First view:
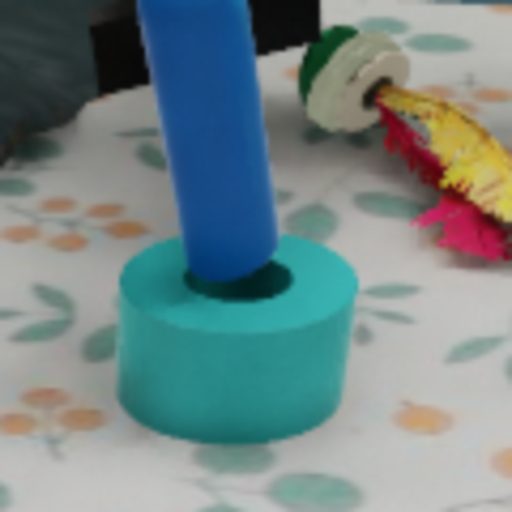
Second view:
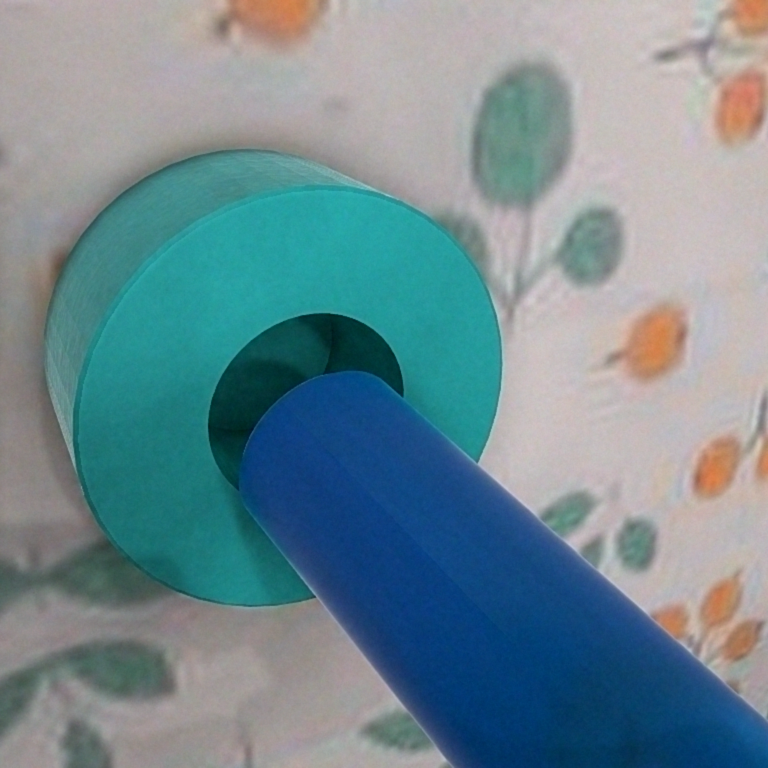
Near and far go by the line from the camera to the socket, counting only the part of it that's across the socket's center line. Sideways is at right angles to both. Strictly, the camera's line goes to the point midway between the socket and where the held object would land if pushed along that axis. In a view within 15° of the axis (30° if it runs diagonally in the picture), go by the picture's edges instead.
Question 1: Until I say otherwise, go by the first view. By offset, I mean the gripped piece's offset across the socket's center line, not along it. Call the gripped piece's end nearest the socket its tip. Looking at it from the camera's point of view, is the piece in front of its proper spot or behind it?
behind
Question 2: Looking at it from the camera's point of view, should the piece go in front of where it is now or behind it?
front
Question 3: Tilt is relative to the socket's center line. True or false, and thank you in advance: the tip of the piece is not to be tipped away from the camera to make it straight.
True
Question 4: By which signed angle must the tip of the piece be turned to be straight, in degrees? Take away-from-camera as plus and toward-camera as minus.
-10°
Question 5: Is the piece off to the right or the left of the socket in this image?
The left
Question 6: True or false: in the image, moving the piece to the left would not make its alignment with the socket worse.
False
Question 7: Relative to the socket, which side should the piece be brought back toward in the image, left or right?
Right
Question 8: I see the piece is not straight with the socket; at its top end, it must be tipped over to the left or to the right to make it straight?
It must be tipped to the right.
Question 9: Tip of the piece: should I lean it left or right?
Left.
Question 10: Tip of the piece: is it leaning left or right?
Right.
